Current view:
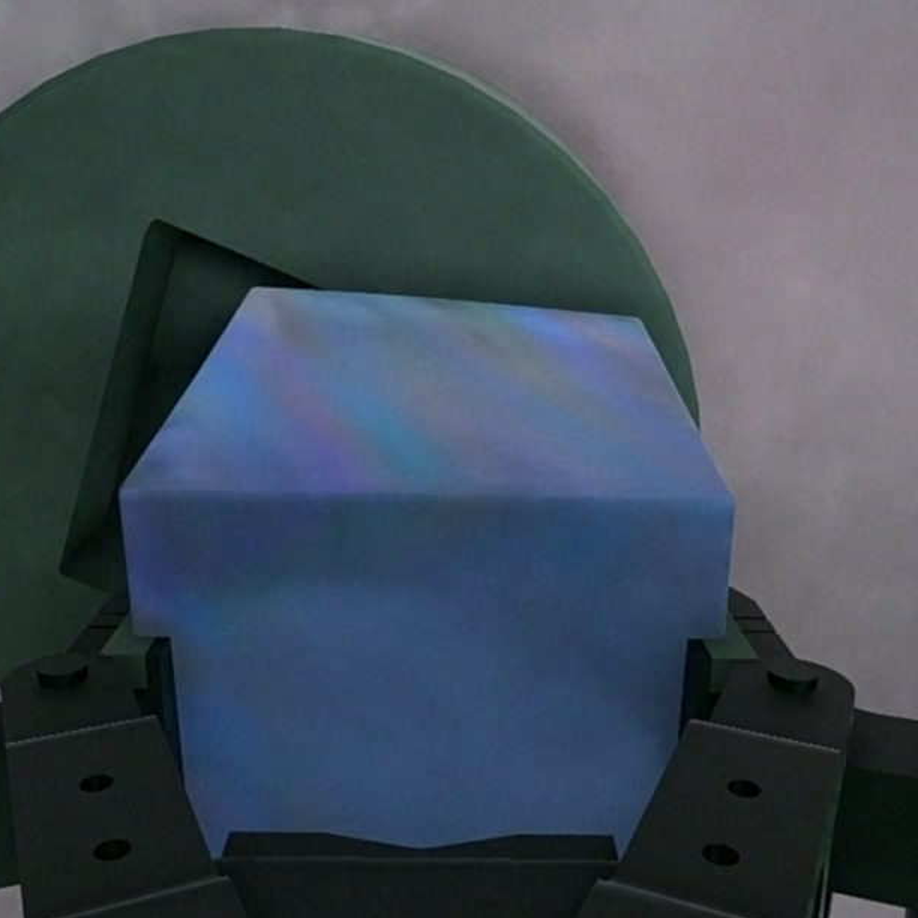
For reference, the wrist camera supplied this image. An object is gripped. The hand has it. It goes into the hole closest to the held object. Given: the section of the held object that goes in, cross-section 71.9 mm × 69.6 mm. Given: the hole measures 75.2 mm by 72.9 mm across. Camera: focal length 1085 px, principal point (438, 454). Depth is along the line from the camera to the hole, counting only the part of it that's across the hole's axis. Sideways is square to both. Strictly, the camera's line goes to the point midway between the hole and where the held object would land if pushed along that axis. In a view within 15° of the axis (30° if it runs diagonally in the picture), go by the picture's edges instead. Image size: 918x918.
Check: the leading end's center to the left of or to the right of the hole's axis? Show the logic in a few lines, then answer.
Leading end at (440, 489), hole at (275, 477)
Gap along the axis ≈ 4.6 mm
Pushed straight in, it lands at (442, 480)
Its miss has a component of 157.0 px to the right
Scale that way ≈ 5.34 px/mm
Offset = 157.0 / 5.34 = 29.4 mm
=> Right
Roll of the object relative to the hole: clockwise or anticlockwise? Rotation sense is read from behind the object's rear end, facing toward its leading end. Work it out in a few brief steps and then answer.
Across its leading end, its midline runs from (251, 479) to (629, 499)
Matched to the hole, that would run from (262, 422) to (611, 553)
So it's rolled about 19° anticlockwise
=> Anticlockwise
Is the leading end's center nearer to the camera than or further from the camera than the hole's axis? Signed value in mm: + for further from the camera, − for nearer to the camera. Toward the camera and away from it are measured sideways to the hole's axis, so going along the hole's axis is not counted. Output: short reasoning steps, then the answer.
Leading end at (440, 489), hole at (275, 477)
Gap along the axis ≈ 4.6 mm
Pushed straight in, it lands at (442, 480)
Its miss has a component of 56.3 px nearer to the camera
Scale that way ≈ 4.89 px/mm
Offset = 56.3 / 4.89 = 11.5 mm
=> -11.5
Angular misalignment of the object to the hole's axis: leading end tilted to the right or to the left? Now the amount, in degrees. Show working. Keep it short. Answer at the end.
Leading end at (440, 489)
50 mm back along its center line: (439, 629)
If it were straight, that would be at (415, 626)
The difference has a component of 23.7 px to the right
At about 7.12 px/mm, that's 23.7 / 7.12 = 3.3 mm
Its rear end leans asin(3.3 / 50) = 4° that way, so its leading end points to the left
=> 4° left
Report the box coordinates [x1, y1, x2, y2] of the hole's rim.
[45, 216, 533, 701]
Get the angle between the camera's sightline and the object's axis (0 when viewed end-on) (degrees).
23
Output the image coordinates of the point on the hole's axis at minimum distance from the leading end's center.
(270, 486)
